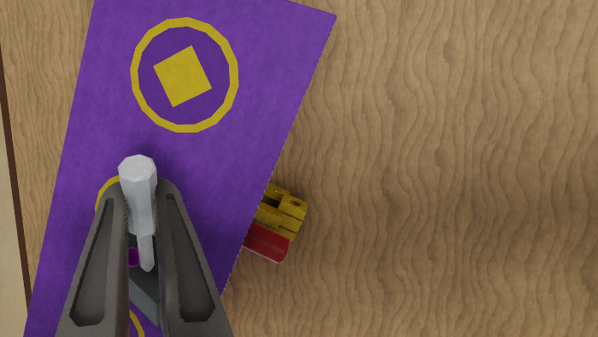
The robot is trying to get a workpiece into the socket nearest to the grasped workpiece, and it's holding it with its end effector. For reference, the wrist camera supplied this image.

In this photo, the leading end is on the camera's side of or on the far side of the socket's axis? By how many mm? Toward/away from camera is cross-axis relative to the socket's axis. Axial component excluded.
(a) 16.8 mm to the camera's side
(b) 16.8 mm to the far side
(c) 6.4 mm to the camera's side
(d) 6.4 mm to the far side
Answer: c
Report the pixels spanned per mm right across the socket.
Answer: 2.3
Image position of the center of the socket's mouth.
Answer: (132, 256)
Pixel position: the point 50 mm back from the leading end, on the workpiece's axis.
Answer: (139, 191)
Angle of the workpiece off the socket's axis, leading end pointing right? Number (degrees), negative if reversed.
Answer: +0.7
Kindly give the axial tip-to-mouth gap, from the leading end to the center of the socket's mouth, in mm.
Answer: 0.5 mm
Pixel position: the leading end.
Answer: (147, 268)
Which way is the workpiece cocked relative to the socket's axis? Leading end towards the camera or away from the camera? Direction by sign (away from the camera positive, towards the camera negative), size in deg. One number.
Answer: -11.6
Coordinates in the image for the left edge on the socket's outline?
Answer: (123, 258)
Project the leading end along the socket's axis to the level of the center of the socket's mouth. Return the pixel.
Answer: (147, 269)
